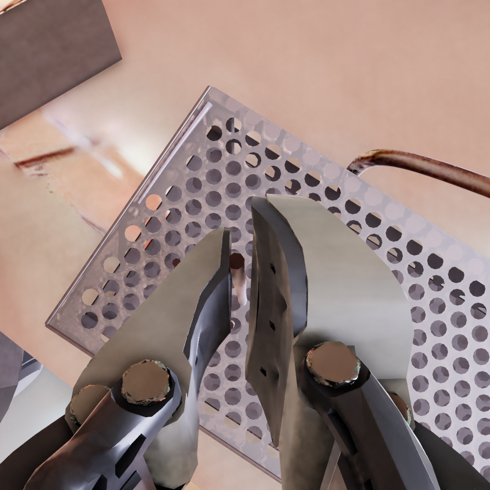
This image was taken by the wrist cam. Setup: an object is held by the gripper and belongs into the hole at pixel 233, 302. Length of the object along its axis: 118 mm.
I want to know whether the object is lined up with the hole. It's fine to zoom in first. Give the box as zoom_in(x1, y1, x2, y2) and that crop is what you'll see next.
zoom_in(200, 260, 300, 360)
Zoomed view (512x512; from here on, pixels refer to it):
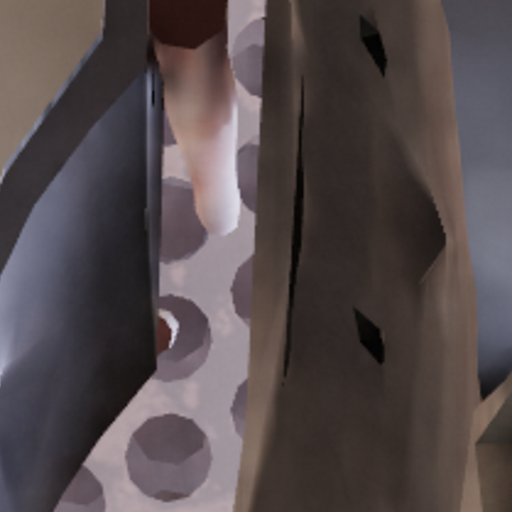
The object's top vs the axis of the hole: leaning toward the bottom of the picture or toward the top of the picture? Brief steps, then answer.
Leading end at (219, 216)
50 mm back along its center line: (210, 161)
If it were straight, that would be at (231, 212)
The difference has a component of 51.1 px toward the top of the picture
At about 15.21 px/mm, that's 51.1 / 15.21 = 3.4 mm
Its top leans asin(3.4 / 50) = 4° that way, so its leading end points toward the bottom of the picture
So: Up
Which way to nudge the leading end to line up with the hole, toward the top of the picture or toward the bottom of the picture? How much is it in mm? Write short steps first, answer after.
Leading end at (219, 216), hole at (169, 220)
Gap along the axis ≈ 24.3 mm
Pushed straight in, it lands at (215, 218)
Its miss has a component of 2.2 px toward the top of the picture
Scale that way ≈ 10.74 px/mm
Offset = 2.2 / 10.74 = 0.2 mm
So: 0.2 mm down
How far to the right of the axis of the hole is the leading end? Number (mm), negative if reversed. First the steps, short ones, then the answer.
Leading end at (219, 216), hole at (169, 220)
Gap along the axis ≈ 24.3 mm
Pushed straight in, it lands at (215, 218)
Its miss has a component of 46.1 px to the right
Scale that way ≈ 10.68 px/mm
Offset = 46.1 / 10.68 = 4.3 mm
So: 4.3
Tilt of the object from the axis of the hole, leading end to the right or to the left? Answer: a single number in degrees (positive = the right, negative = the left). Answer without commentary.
2
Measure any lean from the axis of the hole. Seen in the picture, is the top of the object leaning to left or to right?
left
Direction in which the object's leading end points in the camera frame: [0.01, 0.18, 0.98]
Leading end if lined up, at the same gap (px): (168, 219)
